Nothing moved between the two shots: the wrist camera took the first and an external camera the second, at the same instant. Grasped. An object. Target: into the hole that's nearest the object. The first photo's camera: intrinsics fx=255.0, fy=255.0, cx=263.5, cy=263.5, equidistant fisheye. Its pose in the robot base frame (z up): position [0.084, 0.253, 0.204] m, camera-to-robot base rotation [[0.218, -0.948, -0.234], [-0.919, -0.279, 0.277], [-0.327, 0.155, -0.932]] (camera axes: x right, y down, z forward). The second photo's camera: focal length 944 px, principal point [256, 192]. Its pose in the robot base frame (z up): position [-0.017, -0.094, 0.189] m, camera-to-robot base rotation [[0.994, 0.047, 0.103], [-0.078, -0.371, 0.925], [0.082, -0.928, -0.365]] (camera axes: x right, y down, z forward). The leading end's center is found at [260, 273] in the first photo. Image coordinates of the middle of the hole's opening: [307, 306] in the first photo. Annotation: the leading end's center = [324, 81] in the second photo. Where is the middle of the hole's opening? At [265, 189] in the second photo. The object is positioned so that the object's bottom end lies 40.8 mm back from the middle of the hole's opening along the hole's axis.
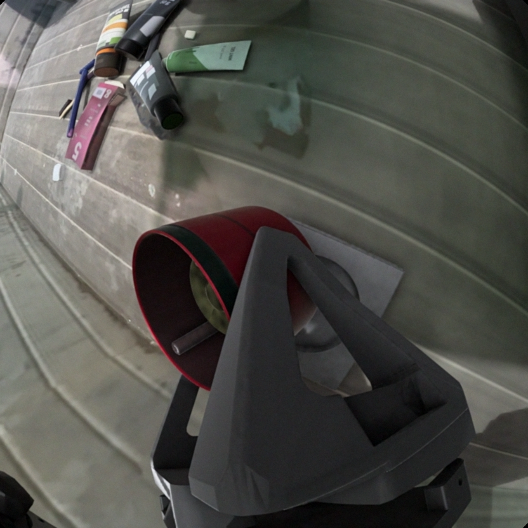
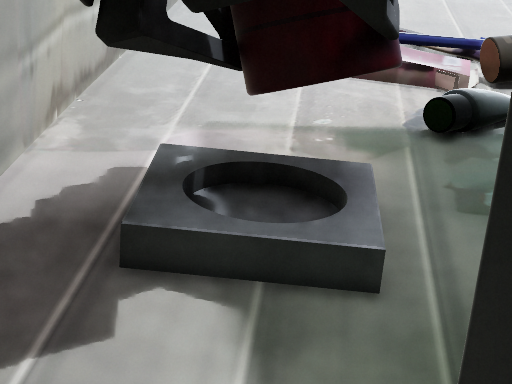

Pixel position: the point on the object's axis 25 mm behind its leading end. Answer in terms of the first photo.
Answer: [223, 292]
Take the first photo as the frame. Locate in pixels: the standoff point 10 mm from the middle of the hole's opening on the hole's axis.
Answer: [304, 311]
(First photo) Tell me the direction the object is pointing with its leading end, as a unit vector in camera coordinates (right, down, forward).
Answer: [0.61, -0.30, 0.74]
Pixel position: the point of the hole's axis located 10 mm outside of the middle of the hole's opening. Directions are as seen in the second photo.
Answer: [267, 166]
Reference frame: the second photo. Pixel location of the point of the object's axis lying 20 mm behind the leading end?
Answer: [316, 33]
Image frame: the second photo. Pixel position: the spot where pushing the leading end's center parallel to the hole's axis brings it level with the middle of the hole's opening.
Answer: [314, 172]
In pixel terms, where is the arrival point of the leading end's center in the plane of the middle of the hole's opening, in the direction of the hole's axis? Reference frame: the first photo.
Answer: [282, 261]
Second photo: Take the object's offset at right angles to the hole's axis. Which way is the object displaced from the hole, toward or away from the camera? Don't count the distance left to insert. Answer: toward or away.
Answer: away
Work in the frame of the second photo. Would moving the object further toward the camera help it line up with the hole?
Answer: Yes
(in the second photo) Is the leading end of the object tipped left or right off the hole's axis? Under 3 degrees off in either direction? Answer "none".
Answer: right
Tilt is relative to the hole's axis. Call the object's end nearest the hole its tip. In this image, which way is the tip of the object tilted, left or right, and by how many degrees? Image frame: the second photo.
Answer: Right, 17 degrees
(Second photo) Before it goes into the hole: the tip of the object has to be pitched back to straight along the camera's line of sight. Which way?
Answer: Away from the lens
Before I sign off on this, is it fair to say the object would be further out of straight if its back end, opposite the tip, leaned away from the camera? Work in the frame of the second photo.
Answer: Yes
